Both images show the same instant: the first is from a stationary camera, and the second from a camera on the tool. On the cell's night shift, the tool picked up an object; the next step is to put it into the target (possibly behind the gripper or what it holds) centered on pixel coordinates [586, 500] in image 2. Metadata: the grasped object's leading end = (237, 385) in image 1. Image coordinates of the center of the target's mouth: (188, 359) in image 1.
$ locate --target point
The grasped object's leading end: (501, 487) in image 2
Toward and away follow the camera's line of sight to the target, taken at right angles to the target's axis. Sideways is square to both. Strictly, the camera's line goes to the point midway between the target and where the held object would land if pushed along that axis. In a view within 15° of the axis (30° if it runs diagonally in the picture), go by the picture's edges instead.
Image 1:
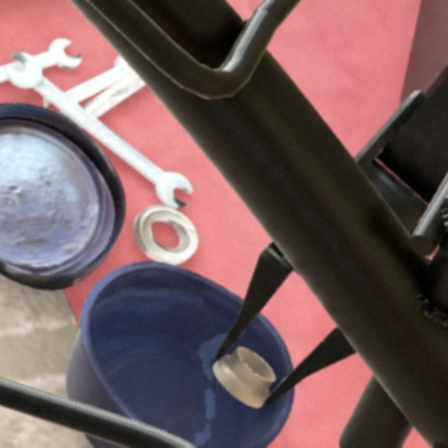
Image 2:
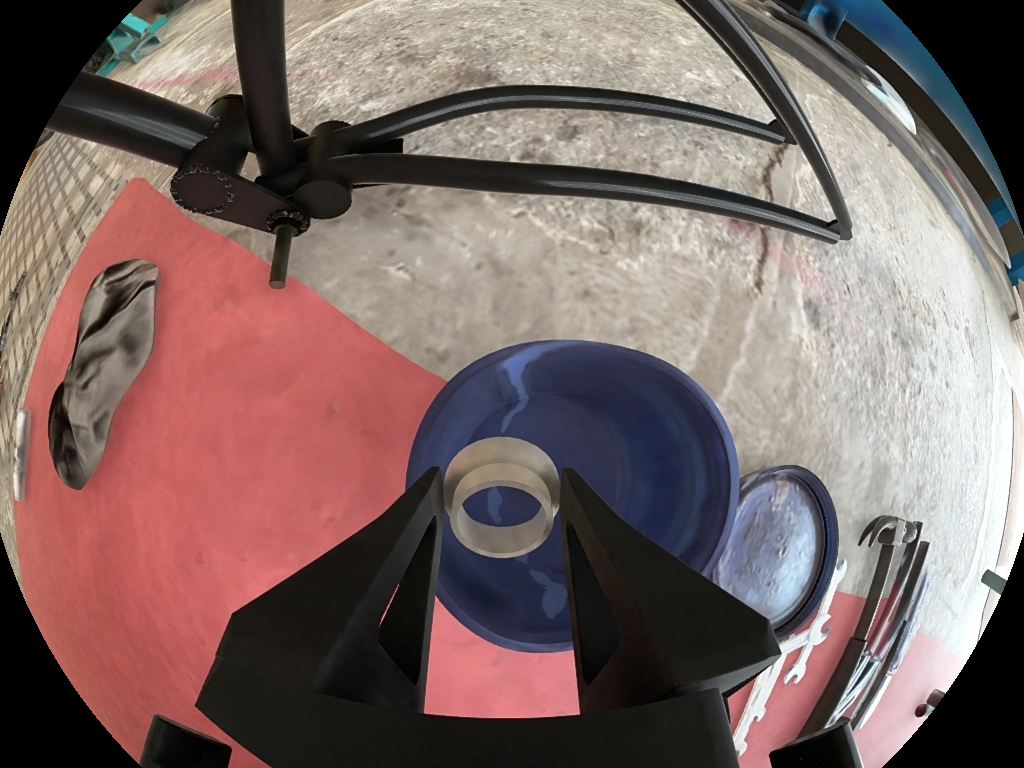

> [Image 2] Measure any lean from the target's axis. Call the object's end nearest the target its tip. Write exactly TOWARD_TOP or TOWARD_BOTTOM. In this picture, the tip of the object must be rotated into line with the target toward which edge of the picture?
TOWARD_BOTTOM

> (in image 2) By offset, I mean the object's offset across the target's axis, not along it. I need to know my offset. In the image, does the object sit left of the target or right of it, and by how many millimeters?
Left of it, 33.3 mm

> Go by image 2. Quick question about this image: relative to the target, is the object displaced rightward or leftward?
It's displaced leftward.

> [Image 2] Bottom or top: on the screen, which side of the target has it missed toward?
top

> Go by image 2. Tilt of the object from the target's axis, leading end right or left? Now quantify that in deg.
right, 1°
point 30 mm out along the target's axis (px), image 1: (208, 333)
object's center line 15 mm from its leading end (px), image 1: (253, 367)
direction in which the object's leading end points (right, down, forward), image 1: [-0.62, 0.73, 0.29]
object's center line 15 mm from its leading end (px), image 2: (501, 515)
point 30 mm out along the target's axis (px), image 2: (608, 511)
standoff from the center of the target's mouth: 20.5 mm
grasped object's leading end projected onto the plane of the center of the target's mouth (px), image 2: (501, 483)
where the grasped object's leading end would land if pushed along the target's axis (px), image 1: (223, 402)
